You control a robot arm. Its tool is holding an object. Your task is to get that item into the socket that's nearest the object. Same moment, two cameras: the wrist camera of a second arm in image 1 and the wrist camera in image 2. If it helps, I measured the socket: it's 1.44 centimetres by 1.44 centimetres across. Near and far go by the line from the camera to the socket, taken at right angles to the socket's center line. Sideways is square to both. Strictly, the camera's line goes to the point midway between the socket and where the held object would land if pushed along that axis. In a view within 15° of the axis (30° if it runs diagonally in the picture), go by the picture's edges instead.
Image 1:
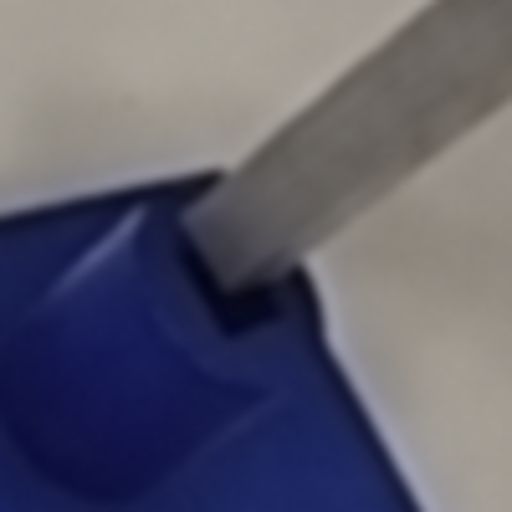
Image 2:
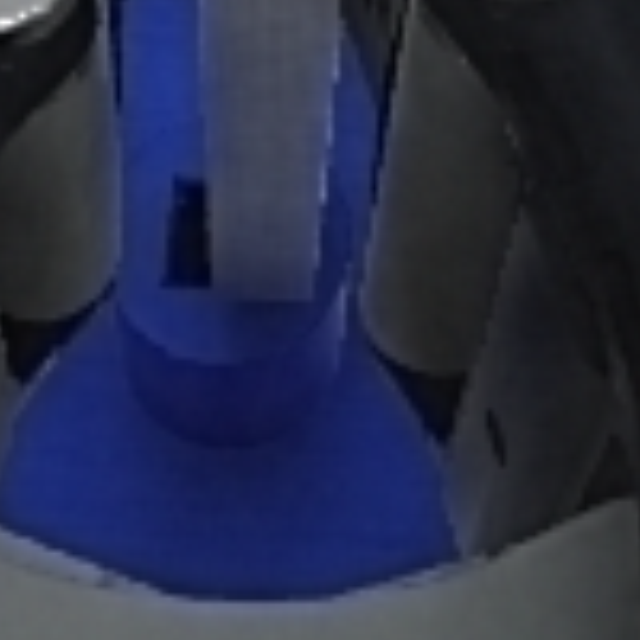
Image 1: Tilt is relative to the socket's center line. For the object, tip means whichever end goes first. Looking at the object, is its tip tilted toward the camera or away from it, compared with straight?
toward

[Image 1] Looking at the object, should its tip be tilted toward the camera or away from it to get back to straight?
away

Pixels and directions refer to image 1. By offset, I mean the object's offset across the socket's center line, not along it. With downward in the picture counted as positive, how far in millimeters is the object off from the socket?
-4.9 mm

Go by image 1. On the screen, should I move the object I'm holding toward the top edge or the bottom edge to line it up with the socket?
bottom
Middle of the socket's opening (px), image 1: [234, 285]
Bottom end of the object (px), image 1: [229, 248]
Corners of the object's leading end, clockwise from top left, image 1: [176, 217], [233, 203], [280, 278], [224, 294]
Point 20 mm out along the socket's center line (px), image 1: [320, 218]
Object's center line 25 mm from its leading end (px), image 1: [338, 158]
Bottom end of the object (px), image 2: [264, 250]
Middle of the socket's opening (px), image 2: [224, 234]
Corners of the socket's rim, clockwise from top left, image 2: [177, 179], [281, 185], [275, 290], [166, 284]
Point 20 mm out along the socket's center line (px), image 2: [221, 176]
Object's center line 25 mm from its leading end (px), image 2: [266, 183]
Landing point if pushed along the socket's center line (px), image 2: [264, 252]
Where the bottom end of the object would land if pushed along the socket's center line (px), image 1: [225, 251]
